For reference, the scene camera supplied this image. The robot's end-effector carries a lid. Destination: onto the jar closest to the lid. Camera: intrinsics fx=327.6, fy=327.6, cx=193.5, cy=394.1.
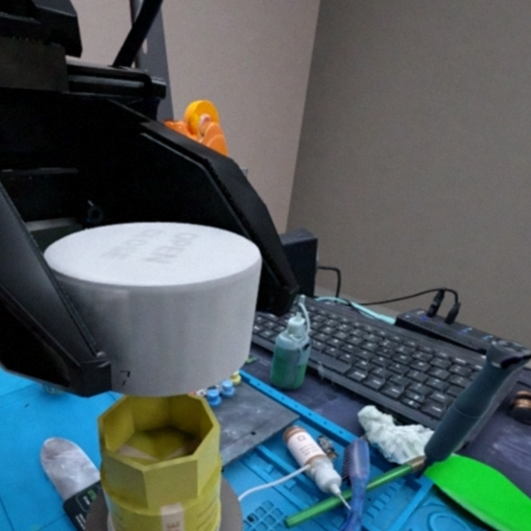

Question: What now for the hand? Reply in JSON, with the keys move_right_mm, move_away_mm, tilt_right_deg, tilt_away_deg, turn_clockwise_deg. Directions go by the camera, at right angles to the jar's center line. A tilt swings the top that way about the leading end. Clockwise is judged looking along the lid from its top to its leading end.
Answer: {"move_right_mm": -2.0, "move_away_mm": 3.1, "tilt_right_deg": -1, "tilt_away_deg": 2, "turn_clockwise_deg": 0}
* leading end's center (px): (159, 340)
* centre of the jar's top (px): (157, 421)
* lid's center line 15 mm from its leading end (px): (155, 260)
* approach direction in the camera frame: [0.01, 0.80, 0.60]
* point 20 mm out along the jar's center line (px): (150, 349)
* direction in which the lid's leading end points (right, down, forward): [-0.02, 0.78, 0.63]
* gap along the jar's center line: 23.7 mm
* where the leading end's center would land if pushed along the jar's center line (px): (166, 429)
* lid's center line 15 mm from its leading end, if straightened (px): (153, 259)
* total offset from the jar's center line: 3.7 mm
